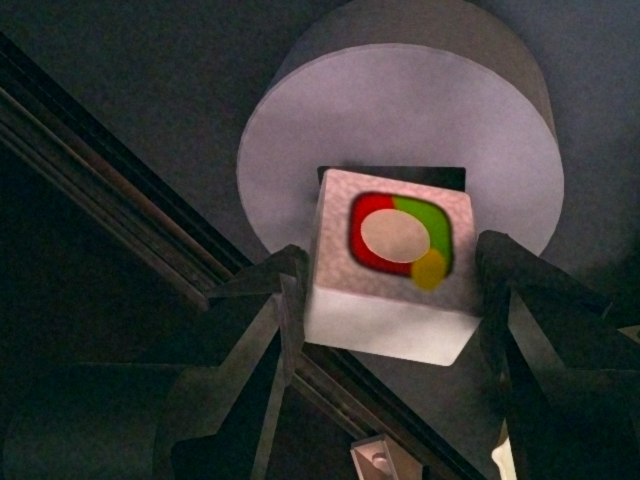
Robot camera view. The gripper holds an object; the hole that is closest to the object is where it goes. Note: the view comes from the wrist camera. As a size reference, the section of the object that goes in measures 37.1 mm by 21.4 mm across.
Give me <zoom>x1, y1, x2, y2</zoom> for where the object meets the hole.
<zoom>210, 70, 520, 380</zoom>
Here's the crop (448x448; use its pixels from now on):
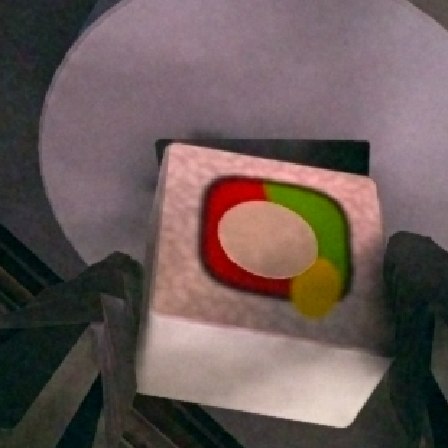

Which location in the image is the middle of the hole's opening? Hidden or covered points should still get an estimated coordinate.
(261, 190)

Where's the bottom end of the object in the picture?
(258, 198)

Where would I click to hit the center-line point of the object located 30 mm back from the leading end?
(255, 336)

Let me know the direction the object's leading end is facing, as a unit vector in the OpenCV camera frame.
[0.09, -0.75, 0.65]

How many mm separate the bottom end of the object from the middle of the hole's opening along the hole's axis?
5.7 mm

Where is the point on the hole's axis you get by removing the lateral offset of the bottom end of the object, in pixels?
(258, 208)

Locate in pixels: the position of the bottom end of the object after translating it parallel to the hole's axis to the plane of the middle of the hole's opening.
(262, 180)

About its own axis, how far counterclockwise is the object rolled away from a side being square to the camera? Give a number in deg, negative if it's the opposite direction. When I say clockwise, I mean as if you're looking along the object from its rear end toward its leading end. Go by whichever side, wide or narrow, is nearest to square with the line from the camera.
-13

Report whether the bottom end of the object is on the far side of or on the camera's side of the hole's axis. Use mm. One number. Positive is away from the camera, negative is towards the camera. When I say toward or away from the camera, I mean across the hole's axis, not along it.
-2.3

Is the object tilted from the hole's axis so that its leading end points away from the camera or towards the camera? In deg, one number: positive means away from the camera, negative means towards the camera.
-8

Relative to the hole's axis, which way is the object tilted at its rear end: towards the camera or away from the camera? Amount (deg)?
away, 8°

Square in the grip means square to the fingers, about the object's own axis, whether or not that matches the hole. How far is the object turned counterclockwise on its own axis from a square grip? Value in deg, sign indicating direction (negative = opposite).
-14

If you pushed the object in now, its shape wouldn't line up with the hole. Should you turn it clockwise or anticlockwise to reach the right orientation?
Turn it anticlockwise.
